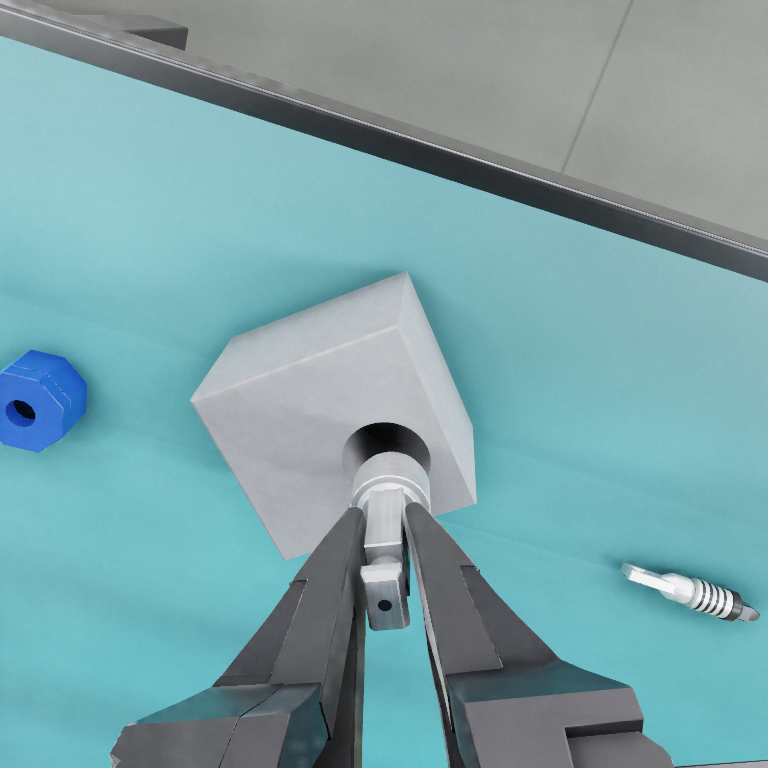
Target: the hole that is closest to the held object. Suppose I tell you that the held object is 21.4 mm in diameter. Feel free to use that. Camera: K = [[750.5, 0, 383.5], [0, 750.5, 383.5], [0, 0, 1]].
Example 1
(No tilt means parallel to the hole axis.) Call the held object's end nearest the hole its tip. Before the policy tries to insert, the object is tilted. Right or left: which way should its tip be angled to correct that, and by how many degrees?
Right, 2 degrees

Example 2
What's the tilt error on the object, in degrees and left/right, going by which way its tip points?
2° left

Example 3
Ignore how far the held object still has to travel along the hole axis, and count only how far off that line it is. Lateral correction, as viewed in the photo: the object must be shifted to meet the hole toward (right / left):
Left

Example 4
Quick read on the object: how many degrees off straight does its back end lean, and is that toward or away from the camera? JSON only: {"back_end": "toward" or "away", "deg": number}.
{"back_end": "toward", "deg": 6}

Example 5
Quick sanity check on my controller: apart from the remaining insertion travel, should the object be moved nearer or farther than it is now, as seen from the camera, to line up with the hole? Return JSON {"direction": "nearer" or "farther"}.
{"direction": "farther"}

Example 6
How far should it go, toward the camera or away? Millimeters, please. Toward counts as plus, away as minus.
-1.5 mm

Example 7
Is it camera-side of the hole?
Yes.
